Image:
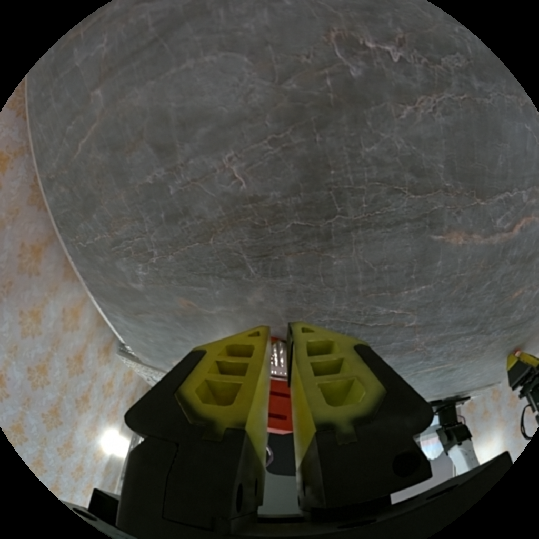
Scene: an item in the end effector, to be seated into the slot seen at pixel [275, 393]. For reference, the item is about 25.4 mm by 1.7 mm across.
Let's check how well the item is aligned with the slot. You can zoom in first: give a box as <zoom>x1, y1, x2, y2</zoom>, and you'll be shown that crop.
<zoom>210, 300, 370, 460</zoom>
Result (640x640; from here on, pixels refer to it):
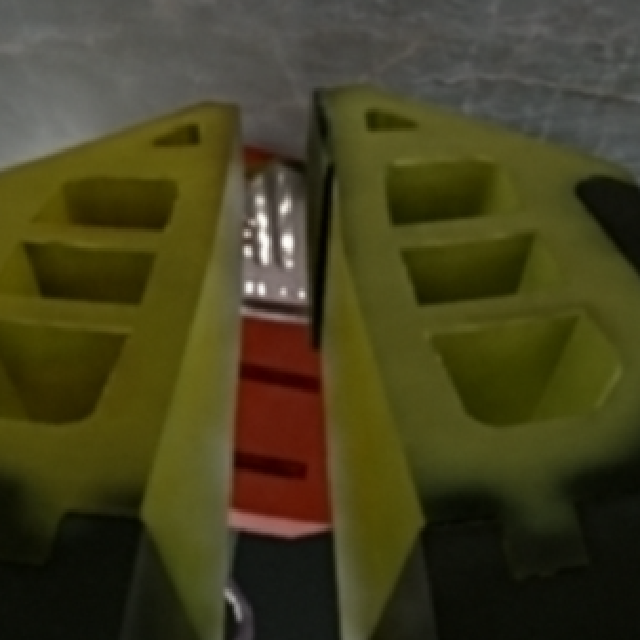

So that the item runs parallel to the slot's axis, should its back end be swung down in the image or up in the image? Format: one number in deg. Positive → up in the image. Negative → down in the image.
-2.4

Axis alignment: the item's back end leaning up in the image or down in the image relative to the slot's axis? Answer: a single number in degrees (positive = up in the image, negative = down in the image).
2.4

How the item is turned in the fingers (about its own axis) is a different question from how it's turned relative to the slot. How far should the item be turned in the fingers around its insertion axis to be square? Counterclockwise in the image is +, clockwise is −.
10.5°

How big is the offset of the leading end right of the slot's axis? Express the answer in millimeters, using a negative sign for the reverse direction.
-10

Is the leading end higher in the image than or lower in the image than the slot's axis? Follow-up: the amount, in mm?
lower, 4 mm

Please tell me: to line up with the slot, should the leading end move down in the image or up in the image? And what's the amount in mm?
up, 4 mm

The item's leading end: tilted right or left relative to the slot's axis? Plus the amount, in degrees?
right, 15.5 deg

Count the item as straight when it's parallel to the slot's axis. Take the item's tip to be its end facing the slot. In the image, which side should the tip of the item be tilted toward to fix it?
Left

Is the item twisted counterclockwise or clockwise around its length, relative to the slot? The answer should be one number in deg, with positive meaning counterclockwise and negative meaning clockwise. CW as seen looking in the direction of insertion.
-1.1

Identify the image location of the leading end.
[284, 315]

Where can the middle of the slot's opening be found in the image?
[261, 374]

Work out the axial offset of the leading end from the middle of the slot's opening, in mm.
58 mm

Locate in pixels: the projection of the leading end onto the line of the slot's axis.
[340, 293]

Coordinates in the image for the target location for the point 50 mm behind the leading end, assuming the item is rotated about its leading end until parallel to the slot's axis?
[394, 182]
